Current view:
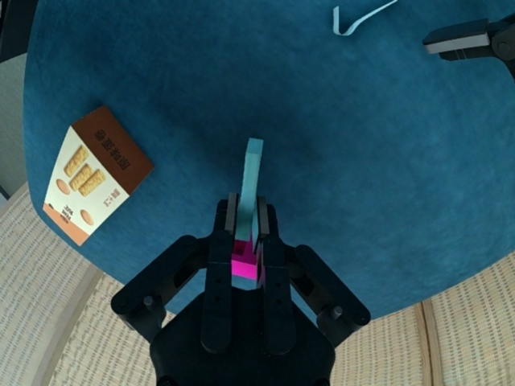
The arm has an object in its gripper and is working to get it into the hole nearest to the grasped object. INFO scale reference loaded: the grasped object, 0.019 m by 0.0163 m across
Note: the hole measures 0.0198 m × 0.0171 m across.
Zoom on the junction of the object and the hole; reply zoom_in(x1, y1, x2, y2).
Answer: zoom_in(150, 130, 330, 310)
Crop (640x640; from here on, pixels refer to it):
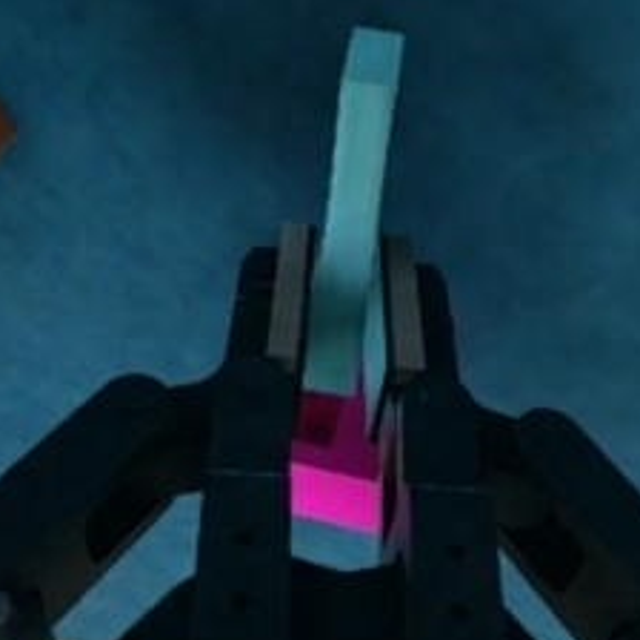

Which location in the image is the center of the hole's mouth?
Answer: [306, 410]

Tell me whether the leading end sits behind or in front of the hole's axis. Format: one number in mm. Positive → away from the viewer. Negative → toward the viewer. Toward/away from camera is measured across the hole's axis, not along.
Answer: -9.3

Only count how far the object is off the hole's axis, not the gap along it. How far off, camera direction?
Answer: 9.3 mm too close to the camera.

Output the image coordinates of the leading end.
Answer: [322, 358]

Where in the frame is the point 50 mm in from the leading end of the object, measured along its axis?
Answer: [346, 178]

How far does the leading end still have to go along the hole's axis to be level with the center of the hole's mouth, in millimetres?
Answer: 32.4 mm

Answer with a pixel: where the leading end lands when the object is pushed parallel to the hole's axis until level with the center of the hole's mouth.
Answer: [313, 440]

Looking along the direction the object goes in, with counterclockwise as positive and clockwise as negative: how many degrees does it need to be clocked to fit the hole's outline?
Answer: -5°

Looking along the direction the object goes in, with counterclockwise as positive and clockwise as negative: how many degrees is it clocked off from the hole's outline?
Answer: 5°
